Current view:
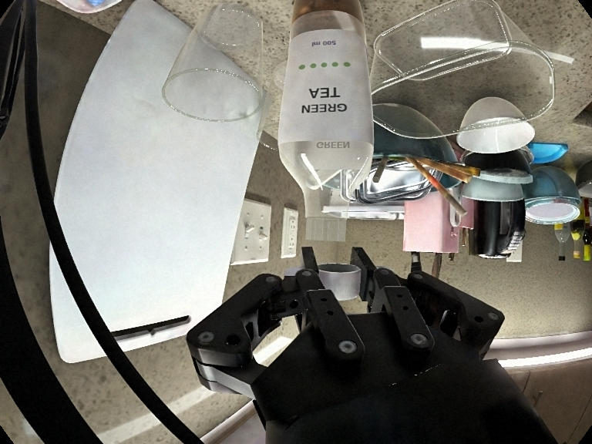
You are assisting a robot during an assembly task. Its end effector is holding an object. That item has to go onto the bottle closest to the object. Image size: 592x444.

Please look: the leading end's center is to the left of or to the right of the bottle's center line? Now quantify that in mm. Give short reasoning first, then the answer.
Leading end at (337,267), bottle at (325,240)
Gap along the axis ≈ 16.4 mm
Pushed straight on, it lands at (338,241)
Its miss has a component of 13.7 px right
Scale that way ≈ 1.6 px/mm
Offset = 13.7 / 1.6 = 8.6 mm
Answer: 8.6 mm right

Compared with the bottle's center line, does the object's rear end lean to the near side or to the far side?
Far side
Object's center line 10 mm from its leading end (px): (336,283)
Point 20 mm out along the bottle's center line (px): (323,272)
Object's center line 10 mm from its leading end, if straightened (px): (335,283)
